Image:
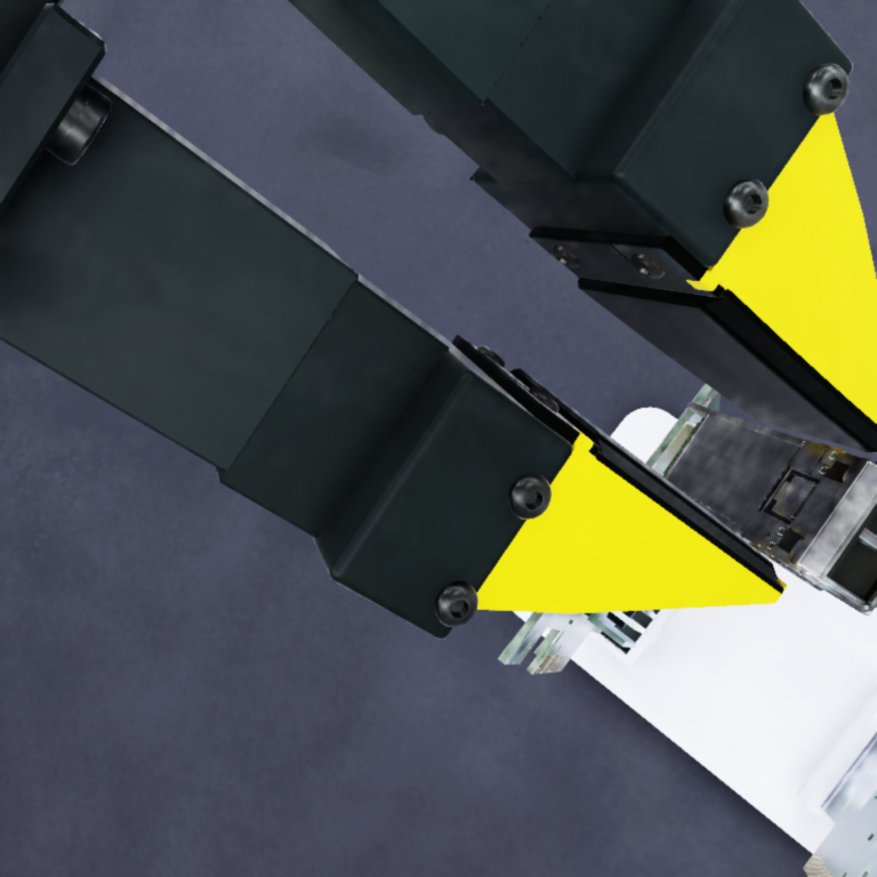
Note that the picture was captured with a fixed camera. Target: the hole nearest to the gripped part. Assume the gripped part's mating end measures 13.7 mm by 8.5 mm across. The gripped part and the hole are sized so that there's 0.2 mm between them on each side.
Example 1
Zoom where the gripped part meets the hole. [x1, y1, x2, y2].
[517, 230, 877, 590]
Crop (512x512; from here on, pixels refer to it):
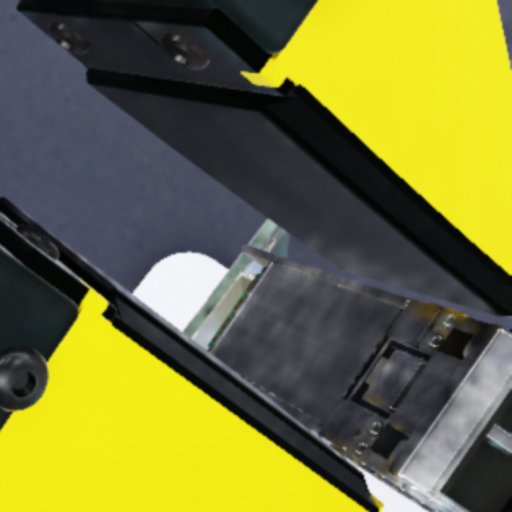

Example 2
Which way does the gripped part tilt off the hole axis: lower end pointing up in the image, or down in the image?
up

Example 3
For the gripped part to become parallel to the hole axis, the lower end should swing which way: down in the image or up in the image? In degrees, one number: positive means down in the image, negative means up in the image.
20

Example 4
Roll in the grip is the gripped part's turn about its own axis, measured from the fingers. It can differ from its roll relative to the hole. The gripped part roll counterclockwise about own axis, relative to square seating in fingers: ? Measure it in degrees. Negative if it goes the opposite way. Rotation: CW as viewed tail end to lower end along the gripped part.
1

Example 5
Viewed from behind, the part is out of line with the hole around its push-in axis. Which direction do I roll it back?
Clockwise

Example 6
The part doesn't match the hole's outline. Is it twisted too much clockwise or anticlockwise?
anticlockwise

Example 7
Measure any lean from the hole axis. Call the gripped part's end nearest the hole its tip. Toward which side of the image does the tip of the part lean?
Left
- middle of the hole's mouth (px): (240, 343)
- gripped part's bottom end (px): (237, 314)
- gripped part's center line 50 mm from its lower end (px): (464, 421)
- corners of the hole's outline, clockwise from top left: (241, 274), (309, 320), (239, 414), (172, 366)
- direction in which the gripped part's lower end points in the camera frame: [-0.11, -0.15, 0.98]
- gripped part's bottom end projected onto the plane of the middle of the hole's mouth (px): (238, 343)
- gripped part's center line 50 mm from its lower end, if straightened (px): (233, 192)
